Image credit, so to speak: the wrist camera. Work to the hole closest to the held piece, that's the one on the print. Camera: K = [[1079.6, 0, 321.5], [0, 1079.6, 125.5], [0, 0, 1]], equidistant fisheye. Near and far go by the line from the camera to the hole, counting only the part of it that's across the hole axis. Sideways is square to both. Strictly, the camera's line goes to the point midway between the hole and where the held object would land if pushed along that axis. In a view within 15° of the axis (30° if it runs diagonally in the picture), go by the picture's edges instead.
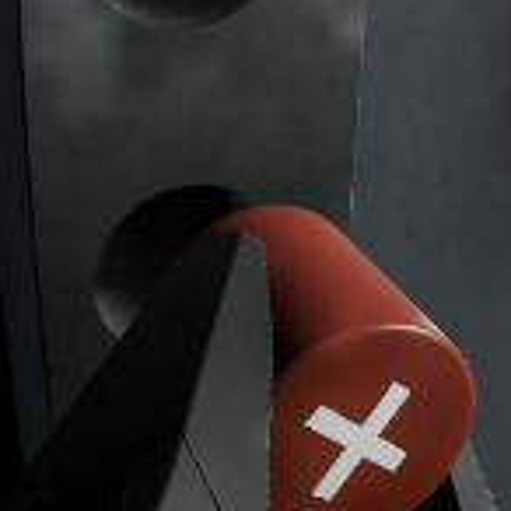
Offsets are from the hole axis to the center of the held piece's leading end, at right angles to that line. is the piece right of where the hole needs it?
yes
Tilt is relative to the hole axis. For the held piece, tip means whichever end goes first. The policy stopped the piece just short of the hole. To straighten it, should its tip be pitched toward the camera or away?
Its tip should be pitched toward the camera.
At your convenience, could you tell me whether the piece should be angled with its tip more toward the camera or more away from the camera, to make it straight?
Toward
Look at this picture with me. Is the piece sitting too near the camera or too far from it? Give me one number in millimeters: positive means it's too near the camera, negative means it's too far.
+7.5 mm
